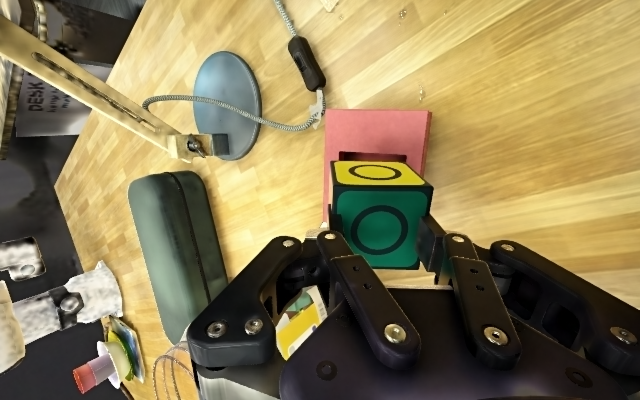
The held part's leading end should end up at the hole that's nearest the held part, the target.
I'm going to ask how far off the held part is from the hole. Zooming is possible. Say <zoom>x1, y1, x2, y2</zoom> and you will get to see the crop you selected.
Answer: <zoom>280, 130, 420, 270</zoom>
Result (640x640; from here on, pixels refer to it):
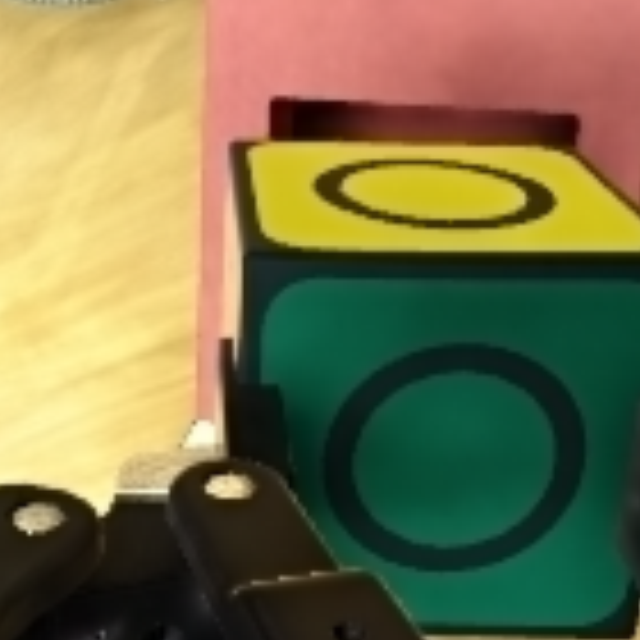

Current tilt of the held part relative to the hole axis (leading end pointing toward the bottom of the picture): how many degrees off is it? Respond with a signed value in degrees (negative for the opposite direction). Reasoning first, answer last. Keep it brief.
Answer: Leading end at [388, 300]
50 mm back along its center line: [446, 443]
If it were straight, that would be at [327, 399]
The difference has a component of 38.1 px toward the bottom of the picture
At about 7.47 px/mm, that's 38.1 / 7.47 = 5.1 mm
Its tail end leans asin(5.1 / 50) = 6° that way, so its leading end points toward the top of the picture
=> -6

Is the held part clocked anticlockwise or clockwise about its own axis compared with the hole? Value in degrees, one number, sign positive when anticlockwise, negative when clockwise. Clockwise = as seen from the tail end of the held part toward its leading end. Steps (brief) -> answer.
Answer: Across its leading end, its midline runs from [222, 298] to [554, 303]
Matched to the hole, that would run from [222, 299] to [554, 302]
So it's rolled about 1° clockwise
=> -1

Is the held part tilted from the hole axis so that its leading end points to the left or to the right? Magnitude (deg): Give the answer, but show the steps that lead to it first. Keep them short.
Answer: Leading end at [388, 300]
50 mm back along its center line: [446, 443]
If it were straight, that would be at [327, 399]
The difference has a component of 118.4 px to the right
At about 7.99 px/mm, that's 118.4 / 7.99 = 14.8 mm
Its tail end leans asin(14.8 / 50) = 17° that way, so its leading end points to the left
=> 17 degrees left
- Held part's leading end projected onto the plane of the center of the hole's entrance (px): [412, 261]
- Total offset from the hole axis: 1.4 mm
